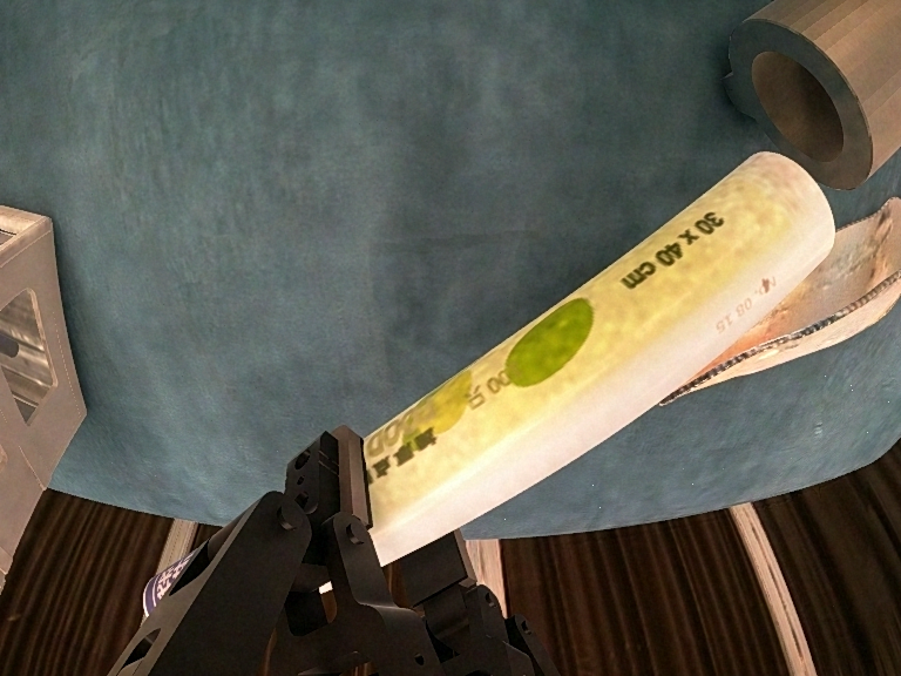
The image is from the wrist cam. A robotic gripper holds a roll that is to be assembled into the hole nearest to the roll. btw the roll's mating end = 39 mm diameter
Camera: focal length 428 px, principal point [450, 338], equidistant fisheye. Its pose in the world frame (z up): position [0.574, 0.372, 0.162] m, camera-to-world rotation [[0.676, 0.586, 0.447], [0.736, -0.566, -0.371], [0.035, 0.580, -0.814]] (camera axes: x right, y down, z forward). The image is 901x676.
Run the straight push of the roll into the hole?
Not yet. Tilt the roll's rear end 11° away from the camera, pivoting on its leading end. Move the roll 23 mm up in the image and 6 mm away from the camera. Then push it straight in.
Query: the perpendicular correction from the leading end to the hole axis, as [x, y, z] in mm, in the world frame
[-14.7, 0.0, -18.2]
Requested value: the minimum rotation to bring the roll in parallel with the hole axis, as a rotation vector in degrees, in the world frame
[9, 0, 6]
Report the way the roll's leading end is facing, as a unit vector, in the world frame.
[0.11, 0.98, -0.15]
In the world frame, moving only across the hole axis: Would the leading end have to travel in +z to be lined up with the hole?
No
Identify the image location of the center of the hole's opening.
[796, 107]
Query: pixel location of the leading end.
[790, 204]
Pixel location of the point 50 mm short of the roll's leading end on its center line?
[681, 295]
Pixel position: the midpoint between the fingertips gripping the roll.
[380, 493]
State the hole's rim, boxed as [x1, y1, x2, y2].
[751, 51, 843, 162]
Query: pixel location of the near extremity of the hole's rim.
[819, 81]
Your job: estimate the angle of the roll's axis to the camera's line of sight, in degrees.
54°
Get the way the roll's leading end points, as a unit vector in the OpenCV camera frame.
[0.79, -0.58, -0.19]
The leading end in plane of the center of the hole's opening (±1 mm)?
No
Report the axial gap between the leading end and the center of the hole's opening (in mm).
29 mm
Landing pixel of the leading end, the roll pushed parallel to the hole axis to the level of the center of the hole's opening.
[844, 157]
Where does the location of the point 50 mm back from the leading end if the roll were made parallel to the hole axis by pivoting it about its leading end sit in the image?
[674, 296]
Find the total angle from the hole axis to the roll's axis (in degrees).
11°
